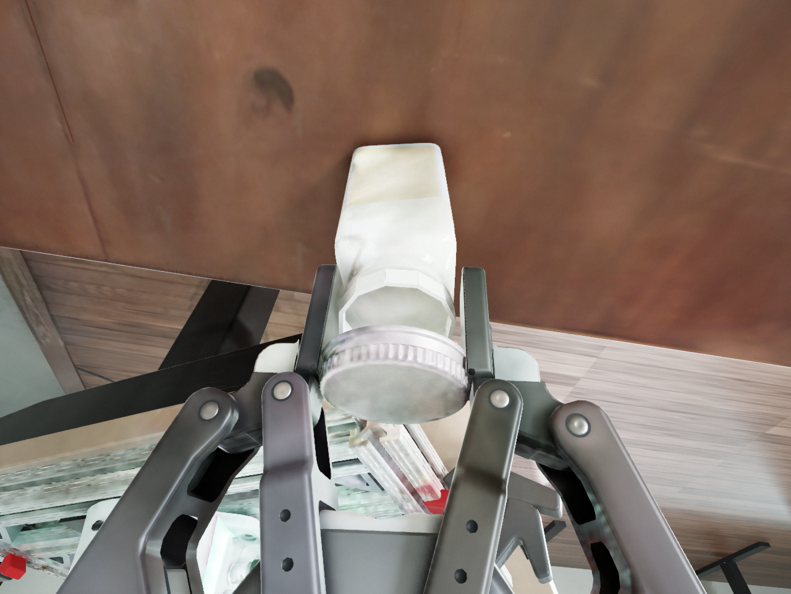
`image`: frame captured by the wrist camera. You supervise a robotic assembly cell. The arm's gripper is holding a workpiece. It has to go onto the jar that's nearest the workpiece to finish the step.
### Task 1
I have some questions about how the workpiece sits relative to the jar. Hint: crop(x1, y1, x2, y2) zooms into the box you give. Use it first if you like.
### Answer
crop(270, 270, 480, 480)
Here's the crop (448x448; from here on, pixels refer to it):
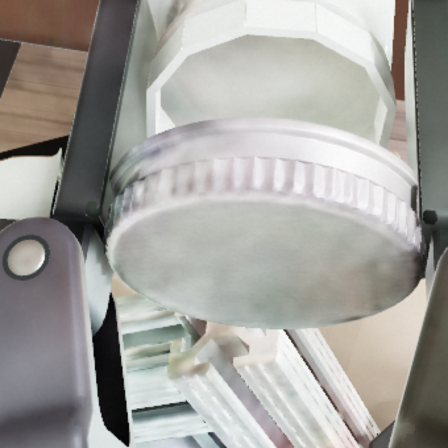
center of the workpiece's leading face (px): (266, 203)
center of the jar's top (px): (269, 123)
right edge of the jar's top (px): (395, 126)
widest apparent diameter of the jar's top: 250 px
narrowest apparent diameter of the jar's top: 176 px
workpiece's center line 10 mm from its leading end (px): (263, 270)
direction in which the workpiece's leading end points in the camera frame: [0.05, -0.79, 0.61]
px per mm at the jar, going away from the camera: 4.6
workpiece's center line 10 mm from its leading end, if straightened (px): (265, 263)
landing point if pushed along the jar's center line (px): (268, 123)
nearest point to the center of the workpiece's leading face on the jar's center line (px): (267, 203)
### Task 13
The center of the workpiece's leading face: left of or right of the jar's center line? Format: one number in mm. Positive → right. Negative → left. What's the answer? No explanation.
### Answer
0
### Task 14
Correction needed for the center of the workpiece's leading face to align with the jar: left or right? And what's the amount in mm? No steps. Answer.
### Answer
0 mm
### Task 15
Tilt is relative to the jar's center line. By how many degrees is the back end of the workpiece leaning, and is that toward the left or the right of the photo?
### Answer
2°, toward the left.
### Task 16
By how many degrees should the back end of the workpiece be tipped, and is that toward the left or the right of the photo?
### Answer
2°, toward the right.
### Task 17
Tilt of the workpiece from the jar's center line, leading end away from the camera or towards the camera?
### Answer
towards
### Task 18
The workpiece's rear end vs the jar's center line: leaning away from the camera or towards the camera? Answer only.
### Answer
away
